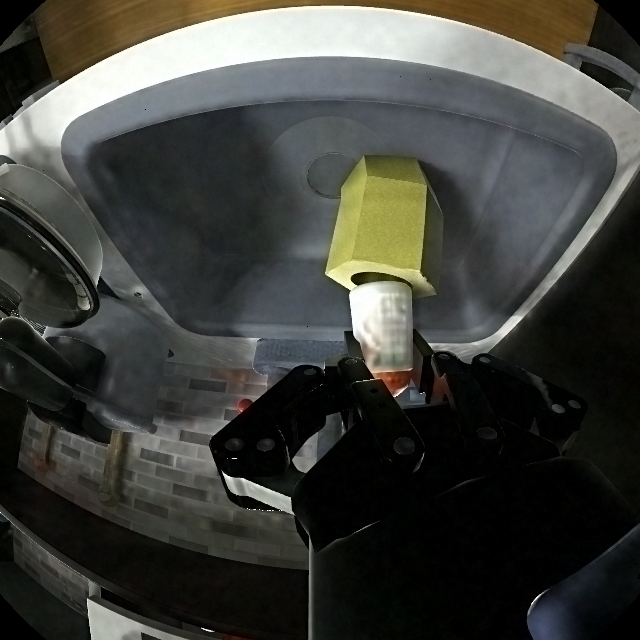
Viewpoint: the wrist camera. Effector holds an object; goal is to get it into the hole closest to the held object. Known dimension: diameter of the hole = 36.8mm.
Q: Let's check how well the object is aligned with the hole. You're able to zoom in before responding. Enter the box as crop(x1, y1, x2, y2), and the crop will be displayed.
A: crop(280, 240, 460, 420)
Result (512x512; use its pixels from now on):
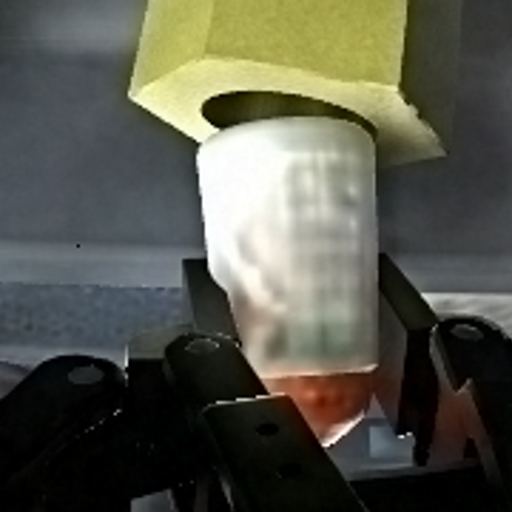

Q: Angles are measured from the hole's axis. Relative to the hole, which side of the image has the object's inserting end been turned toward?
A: Left

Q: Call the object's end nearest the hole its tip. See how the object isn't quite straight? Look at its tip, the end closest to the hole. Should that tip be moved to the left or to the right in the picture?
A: Right

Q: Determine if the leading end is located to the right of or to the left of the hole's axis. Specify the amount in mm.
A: 1 mm left
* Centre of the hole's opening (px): (289, 125)
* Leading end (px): (284, 139)
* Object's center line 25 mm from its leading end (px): (293, 264)
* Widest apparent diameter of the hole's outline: 181 px
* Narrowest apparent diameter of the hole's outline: 57 px
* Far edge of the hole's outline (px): (285, 150)
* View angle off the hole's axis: 72°
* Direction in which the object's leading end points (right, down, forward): [-0.03, -0.98, 0.17]
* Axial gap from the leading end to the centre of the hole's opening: 4 mm
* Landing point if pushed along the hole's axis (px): (287, 121)
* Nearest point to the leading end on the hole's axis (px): (286, 143)
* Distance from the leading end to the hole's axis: 2 mm
